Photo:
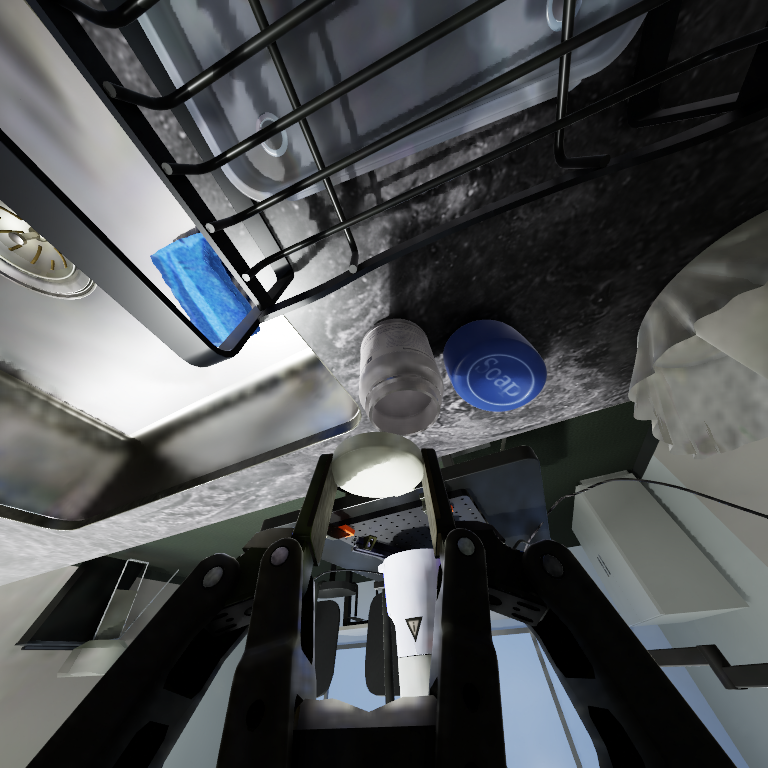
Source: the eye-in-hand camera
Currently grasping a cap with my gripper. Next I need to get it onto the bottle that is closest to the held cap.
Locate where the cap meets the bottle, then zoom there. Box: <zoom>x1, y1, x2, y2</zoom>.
<zoom>300, 340, 510, 550</zoom>
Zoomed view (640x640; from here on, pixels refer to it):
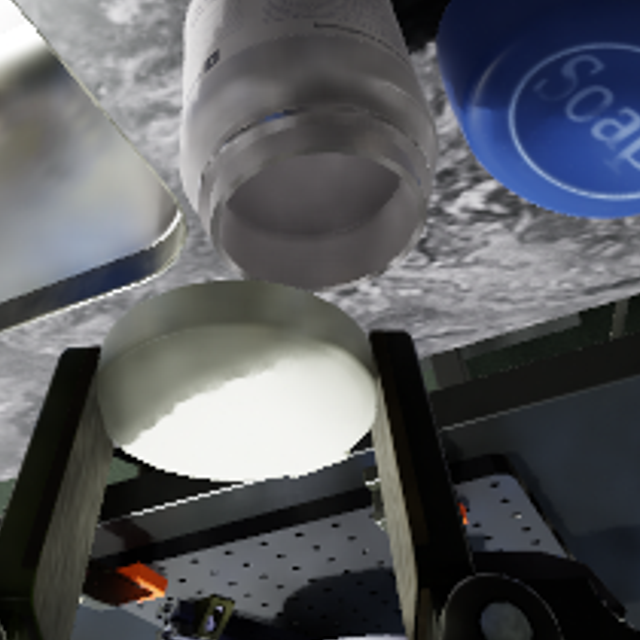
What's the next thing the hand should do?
Tilt the cap's back end 2 degrees away from the viewer, pivoting on its leading end. Shift the cap 15.4 mm to the right and 9.1 mm toward the viewer. Then push it straight on.
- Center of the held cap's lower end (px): [236, 368]
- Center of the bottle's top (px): [318, 227]
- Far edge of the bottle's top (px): [320, 294]
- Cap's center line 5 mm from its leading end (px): [236, 396]
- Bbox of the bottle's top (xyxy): [209, 146, 428, 294]
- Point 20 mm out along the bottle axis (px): [333, 326]
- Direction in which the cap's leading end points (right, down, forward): [-0.01, -0.62, 0.78]
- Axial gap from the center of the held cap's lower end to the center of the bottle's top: 20.0 mm
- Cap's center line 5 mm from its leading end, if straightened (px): [237, 397]
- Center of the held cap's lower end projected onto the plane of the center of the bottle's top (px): [234, 268]
